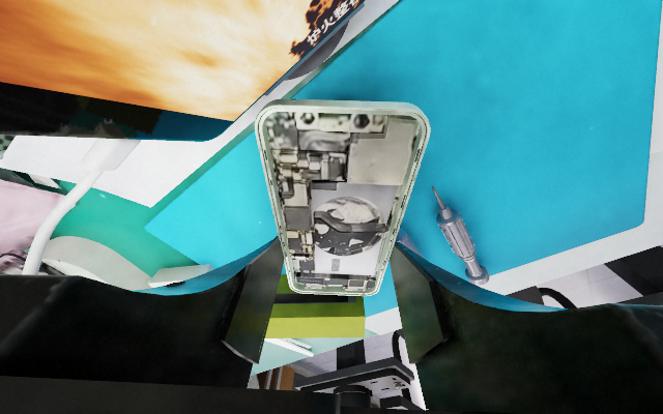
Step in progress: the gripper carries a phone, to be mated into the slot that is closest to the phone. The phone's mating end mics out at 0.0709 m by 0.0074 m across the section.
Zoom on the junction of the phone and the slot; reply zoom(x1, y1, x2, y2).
zoom(180, 80, 480, 380)
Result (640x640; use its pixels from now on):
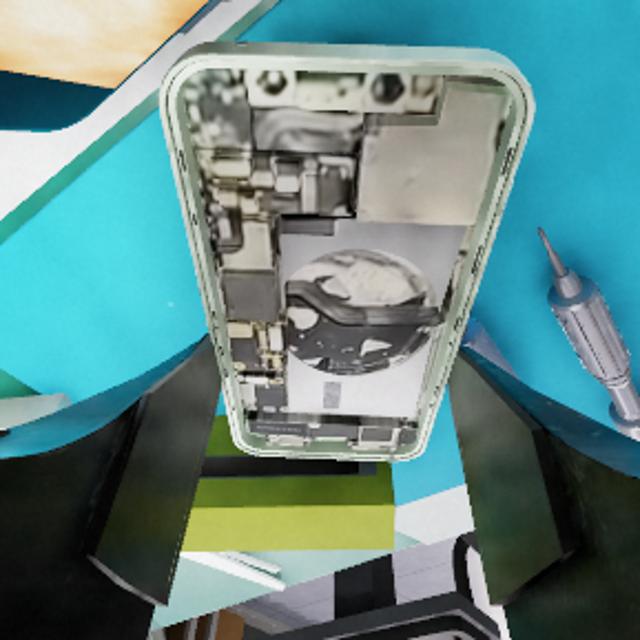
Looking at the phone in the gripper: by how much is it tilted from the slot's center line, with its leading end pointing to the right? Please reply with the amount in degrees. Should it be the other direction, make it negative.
-4
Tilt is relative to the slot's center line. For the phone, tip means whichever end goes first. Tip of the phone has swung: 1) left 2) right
1
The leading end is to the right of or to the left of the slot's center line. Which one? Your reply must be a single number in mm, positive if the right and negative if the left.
+24
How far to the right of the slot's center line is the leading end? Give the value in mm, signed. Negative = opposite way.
+24
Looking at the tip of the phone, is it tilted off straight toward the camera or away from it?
Away
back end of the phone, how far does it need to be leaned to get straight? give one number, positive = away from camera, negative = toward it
+7°
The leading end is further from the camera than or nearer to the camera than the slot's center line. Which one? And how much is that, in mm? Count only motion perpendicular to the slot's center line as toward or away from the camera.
Nearer, 6 mm
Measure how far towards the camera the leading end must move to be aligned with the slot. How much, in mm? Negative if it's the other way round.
-6
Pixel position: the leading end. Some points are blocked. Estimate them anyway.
x=327, y=450
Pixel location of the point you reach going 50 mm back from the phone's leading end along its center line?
x=332, y=373
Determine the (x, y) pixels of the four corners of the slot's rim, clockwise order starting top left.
x=185, y=458, x=358, y=454, x=359, y=474, x=179, y=477
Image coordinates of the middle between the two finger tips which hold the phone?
x=333, y=338
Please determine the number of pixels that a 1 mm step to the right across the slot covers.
2.5
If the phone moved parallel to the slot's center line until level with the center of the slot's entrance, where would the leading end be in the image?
x=329, y=466
